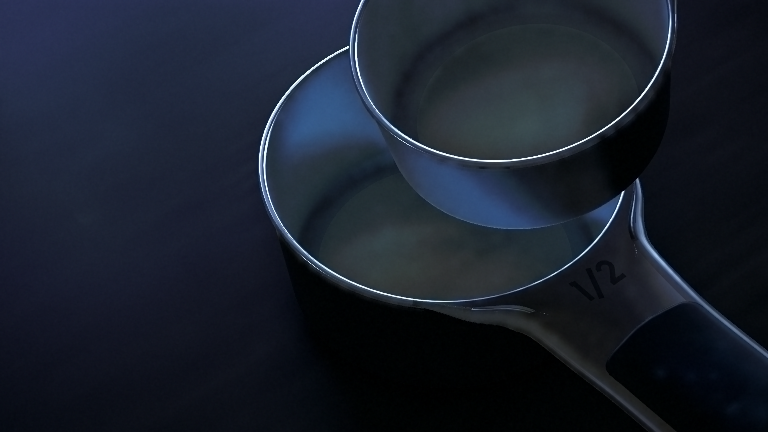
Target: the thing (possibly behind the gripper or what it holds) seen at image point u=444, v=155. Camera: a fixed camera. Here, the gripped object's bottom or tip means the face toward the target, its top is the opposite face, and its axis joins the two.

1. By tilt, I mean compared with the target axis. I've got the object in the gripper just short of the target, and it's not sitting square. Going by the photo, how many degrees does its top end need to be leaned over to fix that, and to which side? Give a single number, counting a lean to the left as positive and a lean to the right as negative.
-9°
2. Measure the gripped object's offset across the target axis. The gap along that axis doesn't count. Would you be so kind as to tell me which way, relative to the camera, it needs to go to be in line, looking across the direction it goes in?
Toward the camera
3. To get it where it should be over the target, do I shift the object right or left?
left
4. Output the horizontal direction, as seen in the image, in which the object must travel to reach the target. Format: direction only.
left
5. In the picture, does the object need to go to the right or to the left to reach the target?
It needs to go to the left.
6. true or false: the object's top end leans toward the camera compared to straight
true
